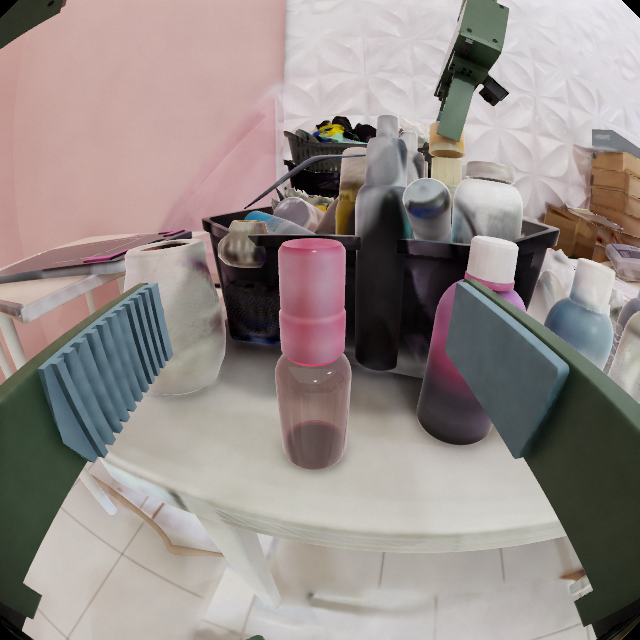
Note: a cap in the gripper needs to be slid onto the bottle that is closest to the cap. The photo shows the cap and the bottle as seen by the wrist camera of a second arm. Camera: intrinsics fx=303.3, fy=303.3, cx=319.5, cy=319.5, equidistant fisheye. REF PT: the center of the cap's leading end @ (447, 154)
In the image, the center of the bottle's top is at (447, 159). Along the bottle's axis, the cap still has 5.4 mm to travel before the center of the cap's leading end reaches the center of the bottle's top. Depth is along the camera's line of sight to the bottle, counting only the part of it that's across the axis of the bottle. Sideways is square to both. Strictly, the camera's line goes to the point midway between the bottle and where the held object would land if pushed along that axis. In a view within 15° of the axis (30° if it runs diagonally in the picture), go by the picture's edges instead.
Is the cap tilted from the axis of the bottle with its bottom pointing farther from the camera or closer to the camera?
closer
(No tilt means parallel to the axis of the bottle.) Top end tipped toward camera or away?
away
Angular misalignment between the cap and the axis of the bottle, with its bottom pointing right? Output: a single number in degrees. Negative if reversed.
1.2
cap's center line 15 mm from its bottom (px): (447, 141)
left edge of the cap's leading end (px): (428, 153)
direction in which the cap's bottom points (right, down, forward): [-0.03, 0.95, 0.30]
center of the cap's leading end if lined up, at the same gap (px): (447, 154)
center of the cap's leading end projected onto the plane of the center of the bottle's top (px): (446, 159)
